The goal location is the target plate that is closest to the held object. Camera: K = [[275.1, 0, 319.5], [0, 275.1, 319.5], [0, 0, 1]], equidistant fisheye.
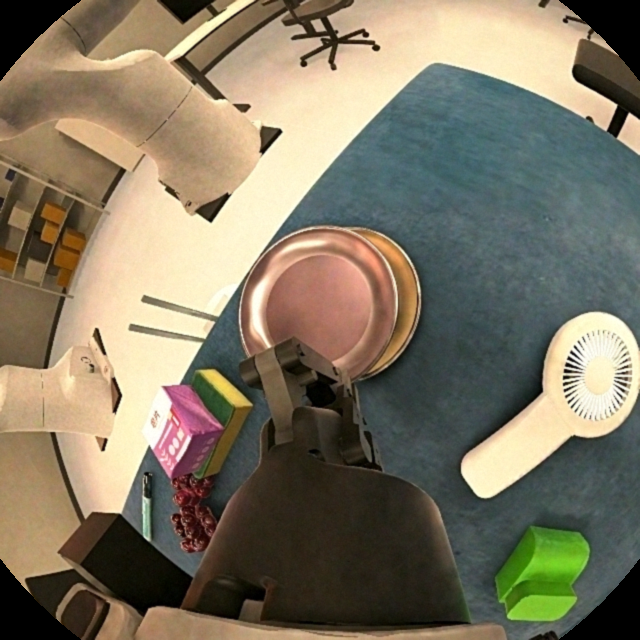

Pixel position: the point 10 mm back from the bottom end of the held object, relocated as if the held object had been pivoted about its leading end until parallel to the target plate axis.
(309, 305)
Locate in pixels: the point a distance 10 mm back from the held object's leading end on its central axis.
(310, 305)
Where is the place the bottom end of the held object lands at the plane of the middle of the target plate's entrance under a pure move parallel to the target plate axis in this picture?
(319, 310)
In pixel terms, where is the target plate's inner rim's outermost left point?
(270, 307)
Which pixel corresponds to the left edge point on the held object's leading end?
(258, 313)
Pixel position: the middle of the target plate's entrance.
(337, 299)
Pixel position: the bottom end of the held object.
(315, 308)
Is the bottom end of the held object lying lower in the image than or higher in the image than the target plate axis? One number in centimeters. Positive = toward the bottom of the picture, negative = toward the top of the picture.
0.74
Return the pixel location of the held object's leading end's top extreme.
(314, 247)
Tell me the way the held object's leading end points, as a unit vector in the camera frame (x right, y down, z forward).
[0.35, 0.16, 0.92]
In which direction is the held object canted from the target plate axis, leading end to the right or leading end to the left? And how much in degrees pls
3 deg left
